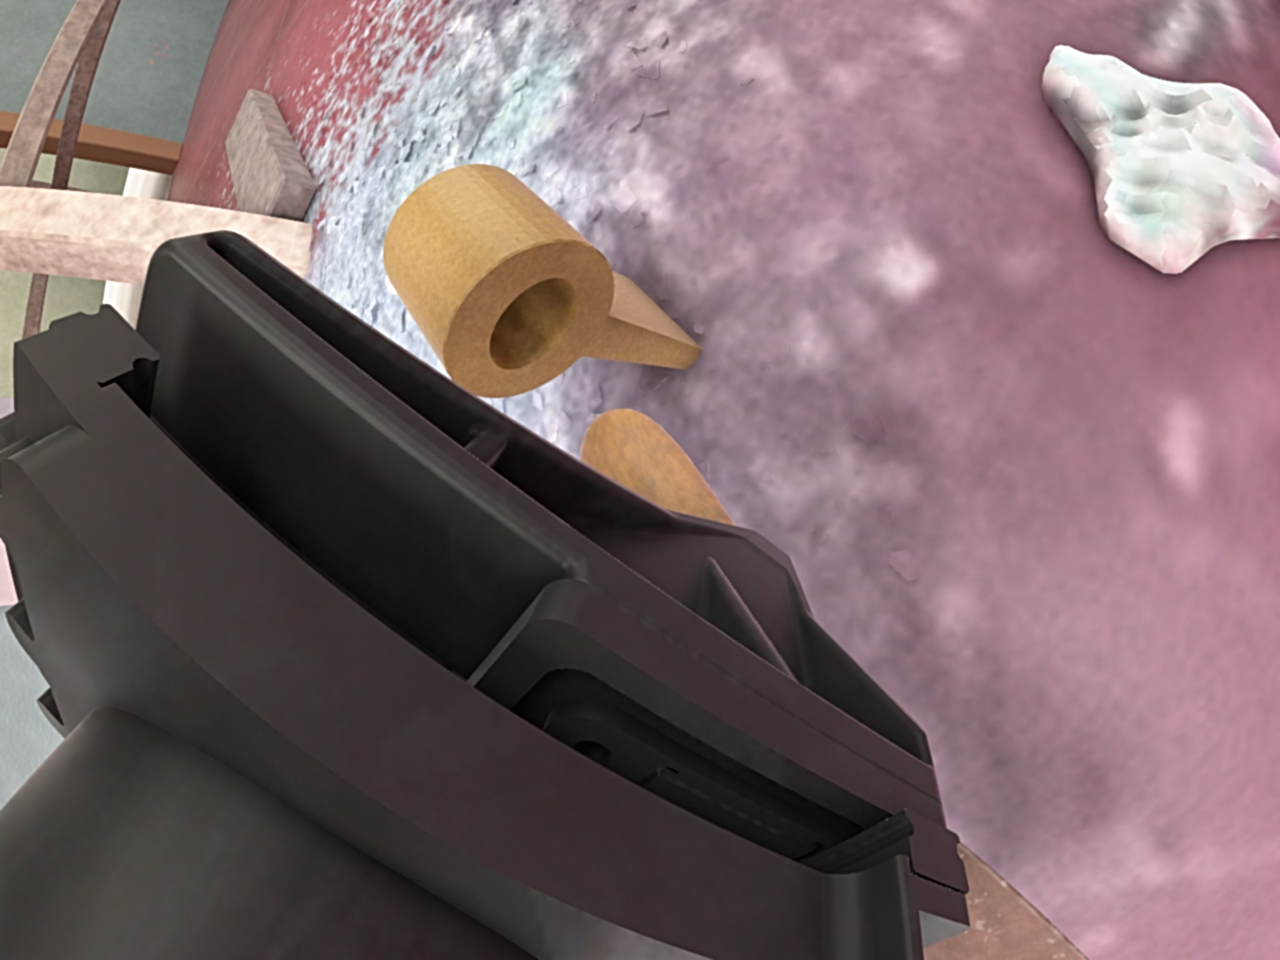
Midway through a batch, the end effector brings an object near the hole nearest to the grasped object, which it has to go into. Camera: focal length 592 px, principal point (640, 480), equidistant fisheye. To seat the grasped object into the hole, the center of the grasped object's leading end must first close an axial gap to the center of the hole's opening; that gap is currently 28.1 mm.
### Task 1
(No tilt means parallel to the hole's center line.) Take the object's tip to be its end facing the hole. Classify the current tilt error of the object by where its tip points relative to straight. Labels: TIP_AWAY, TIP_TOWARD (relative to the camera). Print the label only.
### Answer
TIP_AWAY
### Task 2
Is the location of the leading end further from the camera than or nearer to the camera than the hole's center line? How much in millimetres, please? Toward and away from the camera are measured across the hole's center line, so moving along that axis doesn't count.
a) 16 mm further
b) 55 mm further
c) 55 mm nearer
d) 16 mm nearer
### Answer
a
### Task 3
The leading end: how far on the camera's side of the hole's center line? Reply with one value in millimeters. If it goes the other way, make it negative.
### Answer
-16
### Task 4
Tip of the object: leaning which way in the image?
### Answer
Right
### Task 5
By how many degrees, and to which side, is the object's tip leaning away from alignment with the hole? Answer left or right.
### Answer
6 degrees, right
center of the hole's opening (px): (534, 325)
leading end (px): (601, 421)
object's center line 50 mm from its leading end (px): (690, 567)
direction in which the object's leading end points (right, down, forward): [-0.44, -0.72, 0.54]
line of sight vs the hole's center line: 50 degrees
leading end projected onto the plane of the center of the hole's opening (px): (549, 358)
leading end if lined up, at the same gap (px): (589, 391)
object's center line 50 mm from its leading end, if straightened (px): (716, 562)
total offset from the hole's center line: 16 mm
